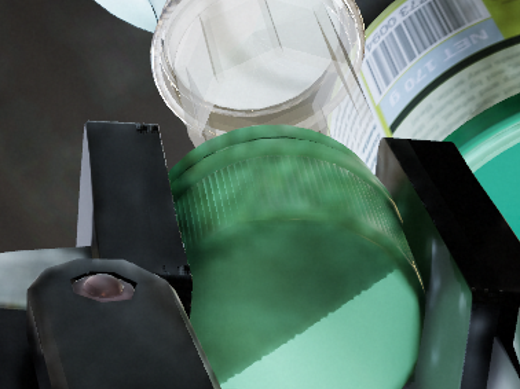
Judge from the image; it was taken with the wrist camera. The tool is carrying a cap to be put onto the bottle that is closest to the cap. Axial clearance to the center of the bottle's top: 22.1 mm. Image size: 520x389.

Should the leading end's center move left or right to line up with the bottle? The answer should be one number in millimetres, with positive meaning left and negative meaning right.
-5

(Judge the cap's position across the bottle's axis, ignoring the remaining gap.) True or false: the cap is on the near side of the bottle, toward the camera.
True

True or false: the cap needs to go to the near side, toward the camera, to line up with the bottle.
False

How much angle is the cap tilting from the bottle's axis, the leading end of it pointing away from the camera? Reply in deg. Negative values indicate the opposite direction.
7

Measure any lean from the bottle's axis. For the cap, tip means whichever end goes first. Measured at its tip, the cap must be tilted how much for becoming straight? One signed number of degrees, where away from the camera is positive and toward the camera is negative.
-7°

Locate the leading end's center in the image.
(265, 234)

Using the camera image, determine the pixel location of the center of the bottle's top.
(281, 126)

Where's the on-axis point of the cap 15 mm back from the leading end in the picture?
(287, 311)

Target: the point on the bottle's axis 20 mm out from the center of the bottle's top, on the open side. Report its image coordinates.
(312, 228)

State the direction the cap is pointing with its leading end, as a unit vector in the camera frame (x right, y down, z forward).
[0.02, -0.40, 0.92]

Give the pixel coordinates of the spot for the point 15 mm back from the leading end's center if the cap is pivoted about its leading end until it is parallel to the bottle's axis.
(290, 326)

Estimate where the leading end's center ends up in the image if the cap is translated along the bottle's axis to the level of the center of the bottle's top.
(236, 121)
